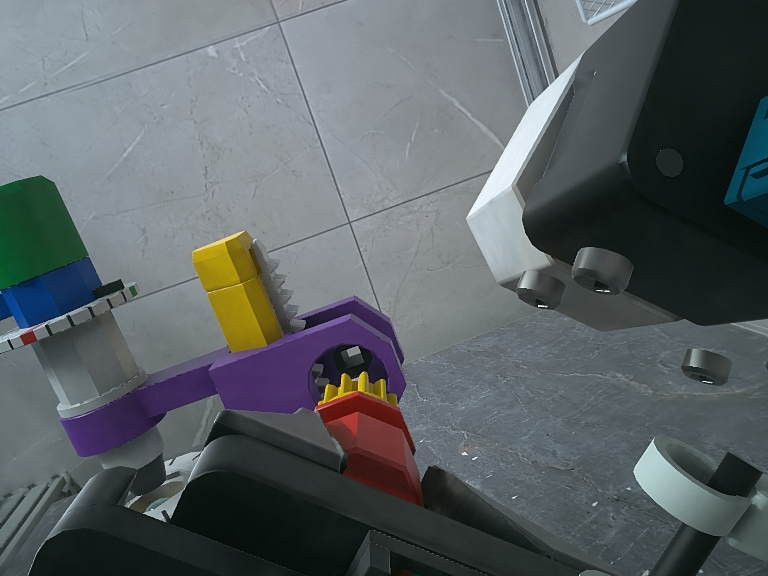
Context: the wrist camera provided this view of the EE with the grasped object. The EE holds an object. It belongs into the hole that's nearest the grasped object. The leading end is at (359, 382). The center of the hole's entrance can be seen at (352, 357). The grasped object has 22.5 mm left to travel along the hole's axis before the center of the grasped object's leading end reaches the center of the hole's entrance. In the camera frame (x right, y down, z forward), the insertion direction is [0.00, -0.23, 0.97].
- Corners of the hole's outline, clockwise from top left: (340, 351), (358, 345), (364, 363), (346, 369)
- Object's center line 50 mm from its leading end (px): (357, 447)
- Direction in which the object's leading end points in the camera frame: [-0.02, -0.24, 0.97]
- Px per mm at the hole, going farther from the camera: 2.4
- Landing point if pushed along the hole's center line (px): (361, 362)

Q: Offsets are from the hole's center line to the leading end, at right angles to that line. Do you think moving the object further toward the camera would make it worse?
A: No

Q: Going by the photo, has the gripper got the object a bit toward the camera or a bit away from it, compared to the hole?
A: A bit away from the camera, 1.5 mm.

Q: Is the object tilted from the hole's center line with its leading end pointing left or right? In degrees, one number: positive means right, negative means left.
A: -1

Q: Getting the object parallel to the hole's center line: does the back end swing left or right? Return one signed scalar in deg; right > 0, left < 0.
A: -1
